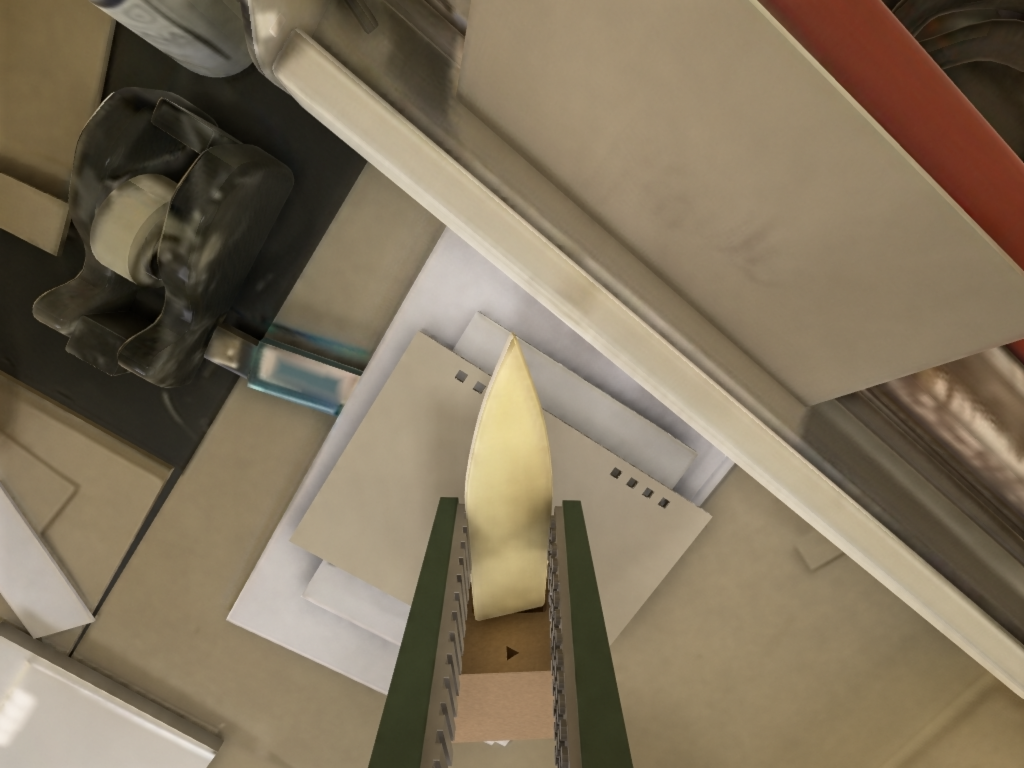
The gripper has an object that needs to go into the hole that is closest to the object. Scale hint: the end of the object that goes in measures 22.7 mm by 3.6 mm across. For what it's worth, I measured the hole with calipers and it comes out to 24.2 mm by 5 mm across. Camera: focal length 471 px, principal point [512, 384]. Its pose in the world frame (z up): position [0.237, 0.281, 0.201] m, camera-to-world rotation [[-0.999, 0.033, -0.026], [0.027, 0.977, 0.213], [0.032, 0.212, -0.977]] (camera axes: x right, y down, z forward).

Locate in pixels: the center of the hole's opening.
[509, 606]
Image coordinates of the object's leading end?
[509, 609]
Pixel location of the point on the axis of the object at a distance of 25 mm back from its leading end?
[509, 561]
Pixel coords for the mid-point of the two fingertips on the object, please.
[509, 536]
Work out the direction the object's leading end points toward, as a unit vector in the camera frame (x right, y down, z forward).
[0.00, 0.83, 0.56]
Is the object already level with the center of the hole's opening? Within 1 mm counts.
yes
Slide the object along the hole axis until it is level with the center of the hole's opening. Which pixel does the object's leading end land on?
[509, 610]
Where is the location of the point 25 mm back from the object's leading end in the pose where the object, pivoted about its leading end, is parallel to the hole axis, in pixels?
[508, 556]
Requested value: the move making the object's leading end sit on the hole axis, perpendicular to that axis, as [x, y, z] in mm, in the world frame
[0.0, -0.5, -1.5]
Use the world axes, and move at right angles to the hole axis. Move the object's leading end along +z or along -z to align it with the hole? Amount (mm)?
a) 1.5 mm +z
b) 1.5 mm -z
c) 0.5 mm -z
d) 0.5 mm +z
b
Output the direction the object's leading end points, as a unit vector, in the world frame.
[0.02, 0.93, -0.37]
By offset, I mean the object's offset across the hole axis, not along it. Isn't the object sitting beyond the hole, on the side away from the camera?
No
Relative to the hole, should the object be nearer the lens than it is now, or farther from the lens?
Farther
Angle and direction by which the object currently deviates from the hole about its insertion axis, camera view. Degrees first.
12° counterclockwise
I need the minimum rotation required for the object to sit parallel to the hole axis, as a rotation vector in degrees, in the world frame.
[4, 0, 1]
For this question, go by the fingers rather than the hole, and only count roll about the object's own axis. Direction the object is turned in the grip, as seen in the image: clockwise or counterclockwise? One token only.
counterclockwise
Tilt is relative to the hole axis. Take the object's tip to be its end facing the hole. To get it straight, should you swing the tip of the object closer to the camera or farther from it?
closer
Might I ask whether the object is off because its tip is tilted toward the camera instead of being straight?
No
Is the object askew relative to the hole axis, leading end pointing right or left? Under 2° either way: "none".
none
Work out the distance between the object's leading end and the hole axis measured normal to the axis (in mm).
1.6
